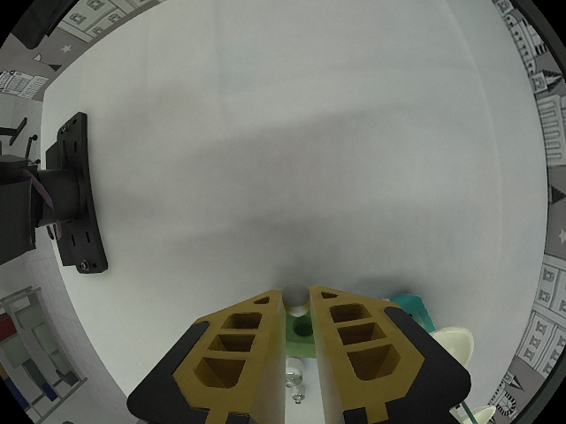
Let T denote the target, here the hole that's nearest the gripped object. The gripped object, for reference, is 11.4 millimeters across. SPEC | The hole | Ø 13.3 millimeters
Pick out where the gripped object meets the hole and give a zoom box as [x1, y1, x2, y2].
[220, 270, 330, 380]
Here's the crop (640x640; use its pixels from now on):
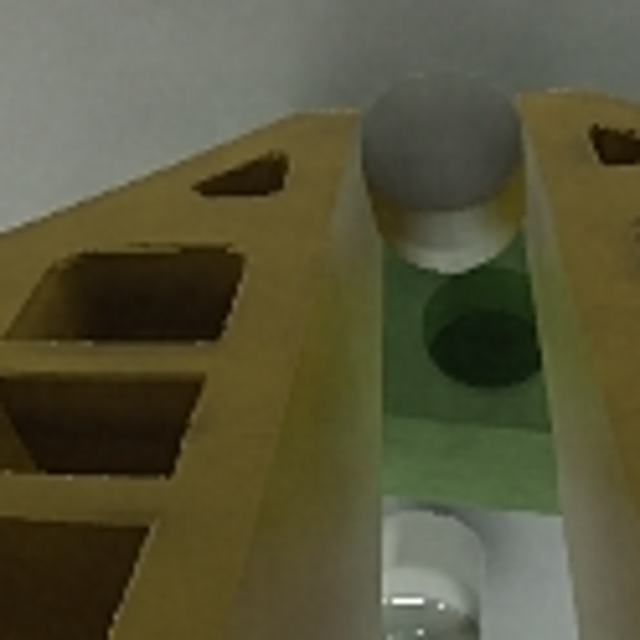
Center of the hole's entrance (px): (490, 326)
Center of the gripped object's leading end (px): (455, 248)
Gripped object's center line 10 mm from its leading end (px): (448, 194)
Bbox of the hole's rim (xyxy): [421, 266, 559, 388]
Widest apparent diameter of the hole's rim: 138 px
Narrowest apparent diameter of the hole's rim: 122 px
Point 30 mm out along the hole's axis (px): (496, 180)
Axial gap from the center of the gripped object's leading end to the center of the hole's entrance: 2.57 cm
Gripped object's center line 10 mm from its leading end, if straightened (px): (454, 189)
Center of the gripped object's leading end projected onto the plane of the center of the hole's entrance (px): (456, 363)

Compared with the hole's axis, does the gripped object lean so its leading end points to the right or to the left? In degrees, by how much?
3° right

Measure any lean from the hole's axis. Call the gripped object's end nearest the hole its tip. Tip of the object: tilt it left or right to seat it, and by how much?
Left by 3°

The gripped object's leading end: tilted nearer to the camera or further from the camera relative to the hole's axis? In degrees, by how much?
2° further

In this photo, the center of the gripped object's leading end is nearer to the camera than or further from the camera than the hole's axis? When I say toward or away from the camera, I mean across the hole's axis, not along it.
Nearer

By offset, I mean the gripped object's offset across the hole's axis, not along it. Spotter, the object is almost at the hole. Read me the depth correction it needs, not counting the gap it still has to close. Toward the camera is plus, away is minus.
-4.0 mm
